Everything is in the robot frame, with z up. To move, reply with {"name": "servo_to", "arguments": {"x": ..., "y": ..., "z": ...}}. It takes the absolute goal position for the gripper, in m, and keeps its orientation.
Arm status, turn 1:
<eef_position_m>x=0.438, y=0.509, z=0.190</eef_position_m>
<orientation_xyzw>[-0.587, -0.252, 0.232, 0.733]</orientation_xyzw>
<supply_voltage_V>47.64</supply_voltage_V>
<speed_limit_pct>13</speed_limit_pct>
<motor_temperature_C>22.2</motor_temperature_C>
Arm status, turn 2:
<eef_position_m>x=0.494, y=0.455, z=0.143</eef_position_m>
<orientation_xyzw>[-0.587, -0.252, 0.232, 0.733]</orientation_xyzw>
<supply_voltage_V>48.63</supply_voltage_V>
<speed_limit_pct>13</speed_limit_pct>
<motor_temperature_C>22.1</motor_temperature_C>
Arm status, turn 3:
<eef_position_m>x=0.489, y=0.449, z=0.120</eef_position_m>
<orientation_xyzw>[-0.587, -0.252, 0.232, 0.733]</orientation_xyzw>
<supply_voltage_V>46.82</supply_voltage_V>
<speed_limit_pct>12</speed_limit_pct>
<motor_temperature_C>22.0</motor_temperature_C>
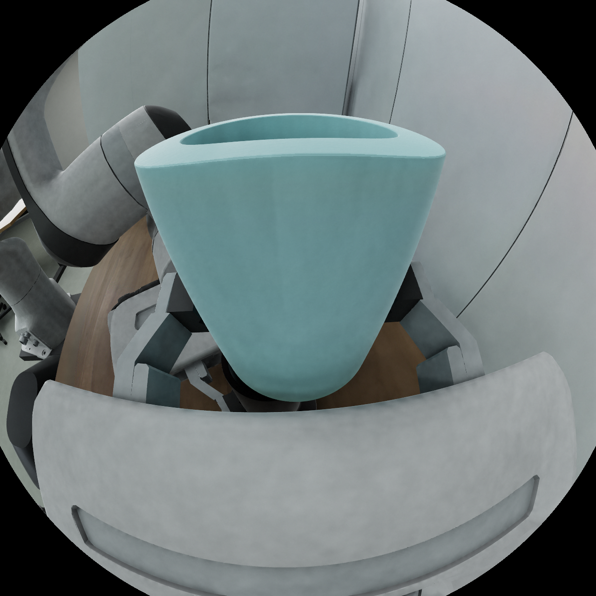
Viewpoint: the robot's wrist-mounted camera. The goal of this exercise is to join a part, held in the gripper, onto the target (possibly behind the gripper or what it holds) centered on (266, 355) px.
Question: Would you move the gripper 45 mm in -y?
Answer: {"name": "servo_to", "arguments": {"x": 0.489, "y": 0.404, "z": 0.120}}
